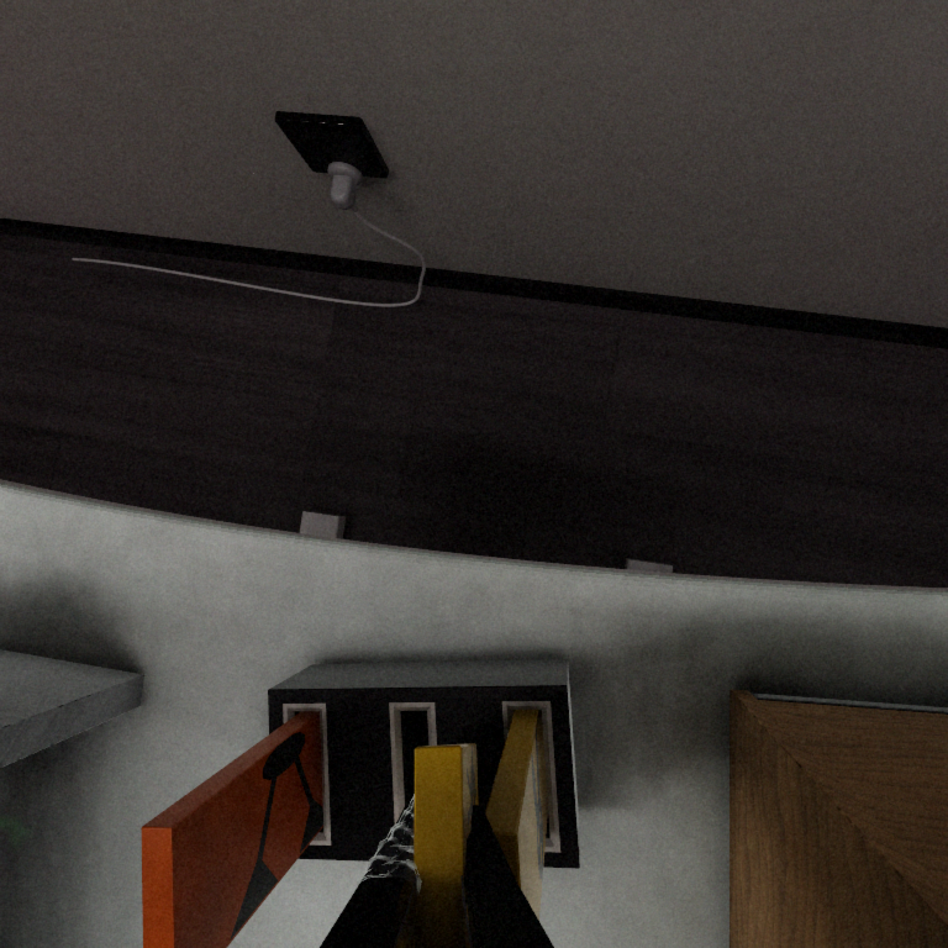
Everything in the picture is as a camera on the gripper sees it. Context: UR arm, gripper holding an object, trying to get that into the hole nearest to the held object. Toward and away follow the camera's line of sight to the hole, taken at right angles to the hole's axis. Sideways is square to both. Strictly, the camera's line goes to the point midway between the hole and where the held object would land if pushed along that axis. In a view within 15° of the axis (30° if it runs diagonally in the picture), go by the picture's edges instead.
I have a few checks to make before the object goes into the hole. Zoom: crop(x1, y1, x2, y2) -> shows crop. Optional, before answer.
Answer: crop(210, 518, 640, 948)
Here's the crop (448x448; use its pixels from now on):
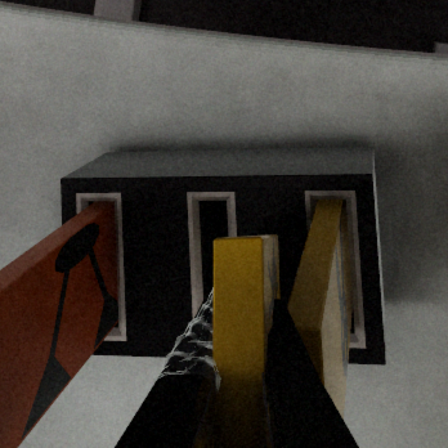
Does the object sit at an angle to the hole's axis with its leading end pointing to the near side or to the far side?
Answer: far side
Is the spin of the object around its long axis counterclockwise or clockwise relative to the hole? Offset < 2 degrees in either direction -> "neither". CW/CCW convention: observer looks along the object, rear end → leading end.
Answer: neither
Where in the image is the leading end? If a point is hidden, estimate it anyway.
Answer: (267, 305)
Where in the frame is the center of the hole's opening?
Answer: (214, 267)
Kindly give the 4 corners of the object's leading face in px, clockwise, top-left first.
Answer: (252, 235), (278, 234), (282, 381), (255, 382)
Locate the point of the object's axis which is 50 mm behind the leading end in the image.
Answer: (256, 333)
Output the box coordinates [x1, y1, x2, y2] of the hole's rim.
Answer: [192, 198, 236, 337]
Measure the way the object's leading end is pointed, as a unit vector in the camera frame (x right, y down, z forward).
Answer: [0.03, 0.41, 0.91]
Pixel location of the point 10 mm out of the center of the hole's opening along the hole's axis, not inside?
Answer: (204, 283)
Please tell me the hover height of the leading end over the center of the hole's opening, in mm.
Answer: 7.5 mm
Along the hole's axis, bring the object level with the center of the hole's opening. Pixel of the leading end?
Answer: (271, 292)
